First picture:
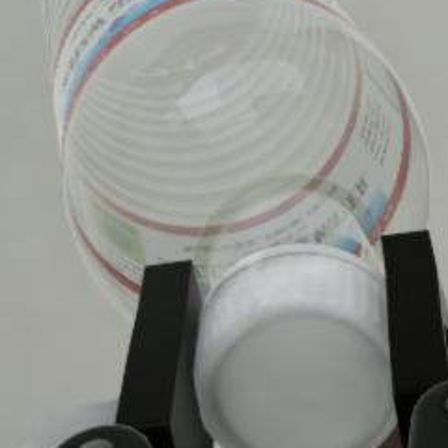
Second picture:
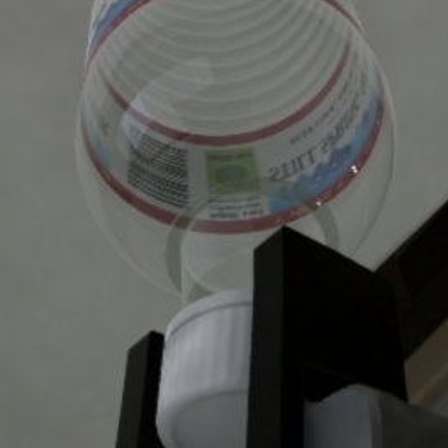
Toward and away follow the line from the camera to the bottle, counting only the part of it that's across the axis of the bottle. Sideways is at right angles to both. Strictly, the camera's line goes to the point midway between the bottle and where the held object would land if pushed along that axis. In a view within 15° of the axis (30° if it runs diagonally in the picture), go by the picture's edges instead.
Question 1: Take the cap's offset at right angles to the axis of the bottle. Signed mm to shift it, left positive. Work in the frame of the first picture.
-2 mm
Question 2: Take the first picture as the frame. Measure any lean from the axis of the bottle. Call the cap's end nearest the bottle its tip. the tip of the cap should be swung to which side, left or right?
left
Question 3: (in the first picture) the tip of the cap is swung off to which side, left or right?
right
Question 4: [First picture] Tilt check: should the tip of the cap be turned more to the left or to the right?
left
